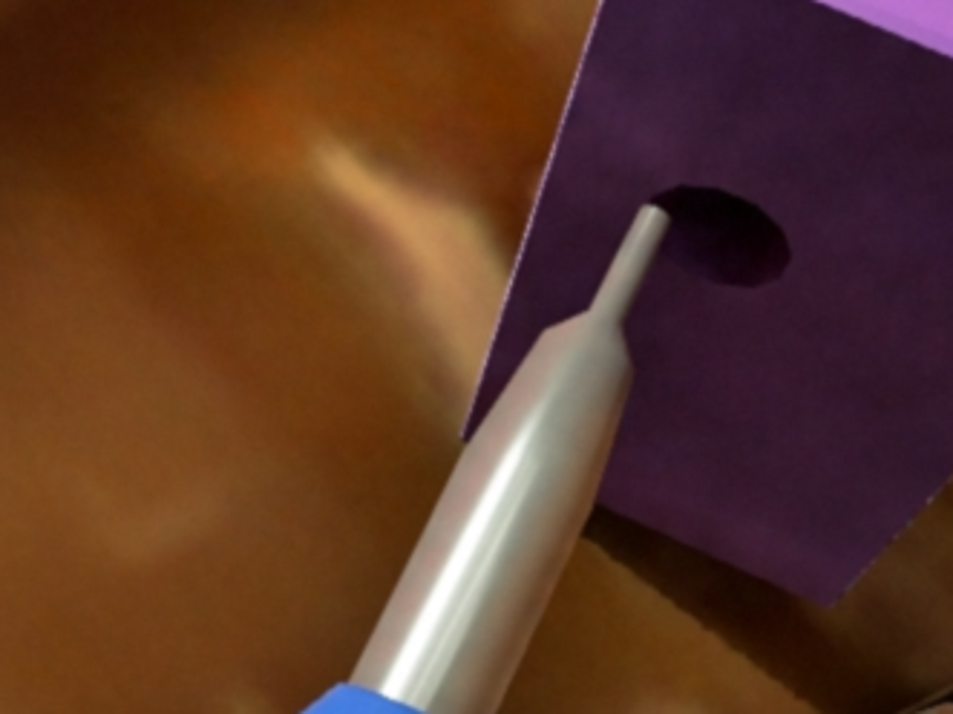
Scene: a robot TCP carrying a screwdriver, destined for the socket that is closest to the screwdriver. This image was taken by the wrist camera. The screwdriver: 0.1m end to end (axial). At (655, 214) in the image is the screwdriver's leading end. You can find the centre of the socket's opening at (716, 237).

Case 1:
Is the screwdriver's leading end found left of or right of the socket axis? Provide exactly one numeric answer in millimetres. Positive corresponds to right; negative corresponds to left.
-3.1
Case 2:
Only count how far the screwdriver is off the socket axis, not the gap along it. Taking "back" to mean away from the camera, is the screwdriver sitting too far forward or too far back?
too far forward
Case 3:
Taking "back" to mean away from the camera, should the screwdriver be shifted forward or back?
back
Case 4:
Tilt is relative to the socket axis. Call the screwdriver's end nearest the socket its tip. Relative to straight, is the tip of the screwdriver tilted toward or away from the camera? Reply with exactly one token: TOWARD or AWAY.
TOWARD
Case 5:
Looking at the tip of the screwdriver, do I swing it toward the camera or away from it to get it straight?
Away
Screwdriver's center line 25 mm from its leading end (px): (432, 679)
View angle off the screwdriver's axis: 64 degrees
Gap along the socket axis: 2.3 mm
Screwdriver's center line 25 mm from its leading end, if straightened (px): (446, 658)
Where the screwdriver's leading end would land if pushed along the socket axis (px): (672, 179)
